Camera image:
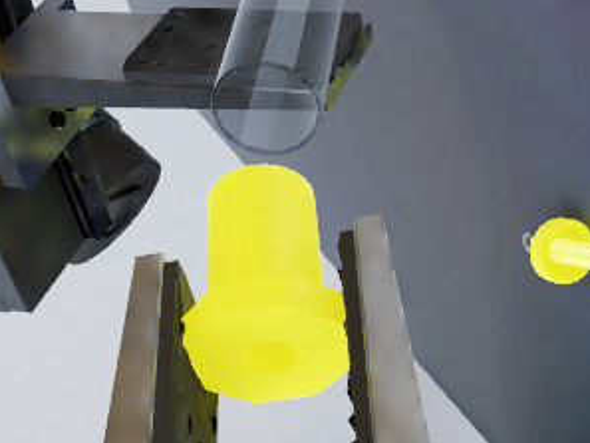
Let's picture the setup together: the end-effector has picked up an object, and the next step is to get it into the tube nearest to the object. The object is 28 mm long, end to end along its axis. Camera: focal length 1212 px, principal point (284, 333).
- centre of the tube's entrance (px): (266, 110)
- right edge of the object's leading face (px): (313, 203)
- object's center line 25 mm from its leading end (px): (269, 336)
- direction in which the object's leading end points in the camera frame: [-0.06, -0.82, 0.57]
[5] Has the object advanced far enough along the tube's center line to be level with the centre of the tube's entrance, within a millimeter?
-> no
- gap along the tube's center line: 26.9 mm
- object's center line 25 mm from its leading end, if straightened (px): (233, 316)
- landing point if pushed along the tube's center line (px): (285, 95)
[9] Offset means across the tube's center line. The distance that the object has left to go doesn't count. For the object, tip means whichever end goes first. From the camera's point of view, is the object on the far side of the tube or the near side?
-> The near side
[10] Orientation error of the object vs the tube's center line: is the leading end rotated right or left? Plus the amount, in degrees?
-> left, 12.6°
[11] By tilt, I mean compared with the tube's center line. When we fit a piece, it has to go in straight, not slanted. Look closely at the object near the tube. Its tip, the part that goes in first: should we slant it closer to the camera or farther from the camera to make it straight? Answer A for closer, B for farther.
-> B
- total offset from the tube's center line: 4.6 mm
